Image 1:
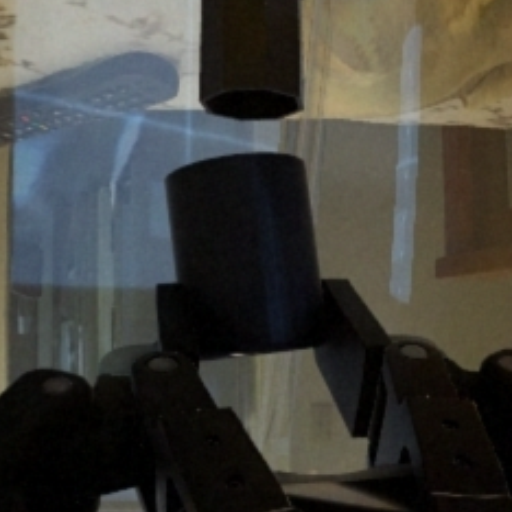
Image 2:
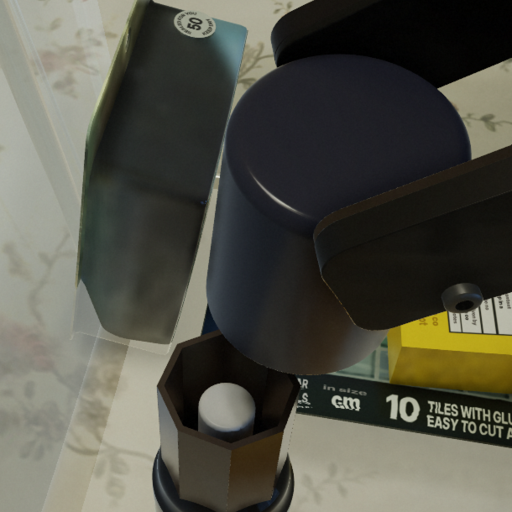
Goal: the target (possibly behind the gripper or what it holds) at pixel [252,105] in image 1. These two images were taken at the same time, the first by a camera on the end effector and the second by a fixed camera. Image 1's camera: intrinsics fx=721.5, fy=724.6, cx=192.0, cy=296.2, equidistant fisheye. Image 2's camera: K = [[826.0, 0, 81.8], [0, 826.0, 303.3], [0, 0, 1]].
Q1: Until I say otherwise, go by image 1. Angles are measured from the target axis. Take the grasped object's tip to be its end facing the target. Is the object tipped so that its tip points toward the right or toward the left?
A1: Its tip points toward the left.

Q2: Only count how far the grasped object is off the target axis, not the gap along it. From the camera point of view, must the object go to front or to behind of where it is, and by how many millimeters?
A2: To behind, 13.9 mm

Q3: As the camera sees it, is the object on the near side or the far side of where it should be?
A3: the near side

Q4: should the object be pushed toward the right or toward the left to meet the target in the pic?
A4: toward the right

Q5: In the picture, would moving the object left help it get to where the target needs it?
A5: No

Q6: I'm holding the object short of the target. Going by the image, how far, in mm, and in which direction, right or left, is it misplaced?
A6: 4.5 mm, left
